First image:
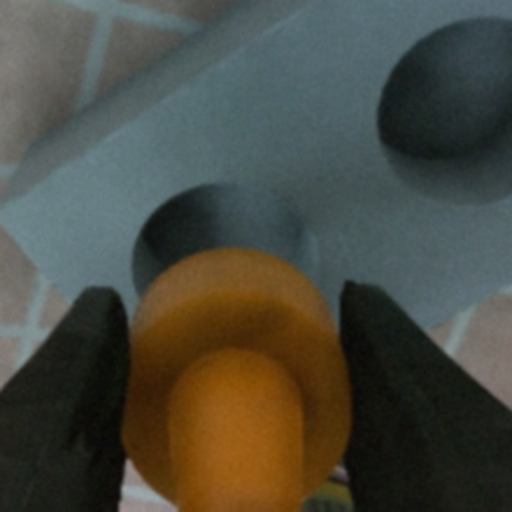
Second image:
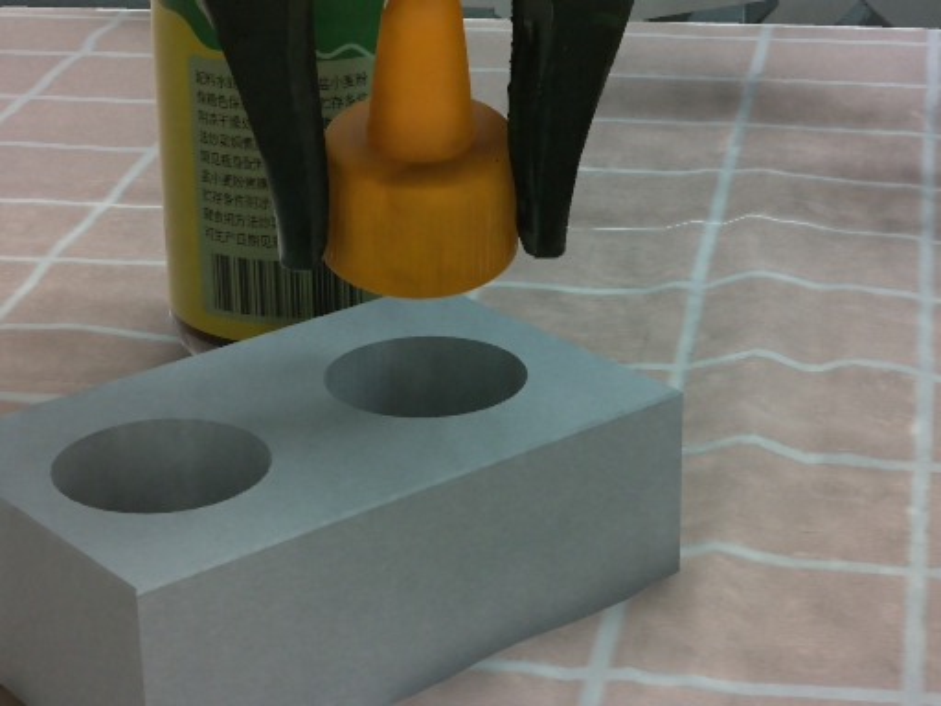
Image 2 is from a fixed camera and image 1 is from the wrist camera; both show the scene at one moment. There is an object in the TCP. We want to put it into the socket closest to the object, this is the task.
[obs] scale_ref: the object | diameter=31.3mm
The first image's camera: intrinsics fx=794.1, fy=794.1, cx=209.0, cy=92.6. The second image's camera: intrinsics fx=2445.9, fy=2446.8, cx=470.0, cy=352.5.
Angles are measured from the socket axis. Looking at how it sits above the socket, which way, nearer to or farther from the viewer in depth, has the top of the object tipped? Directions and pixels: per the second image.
Toward the viewer

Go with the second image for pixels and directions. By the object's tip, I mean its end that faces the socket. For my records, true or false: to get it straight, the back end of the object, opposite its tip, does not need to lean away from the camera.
False

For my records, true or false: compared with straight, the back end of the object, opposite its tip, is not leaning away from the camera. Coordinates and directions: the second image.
True
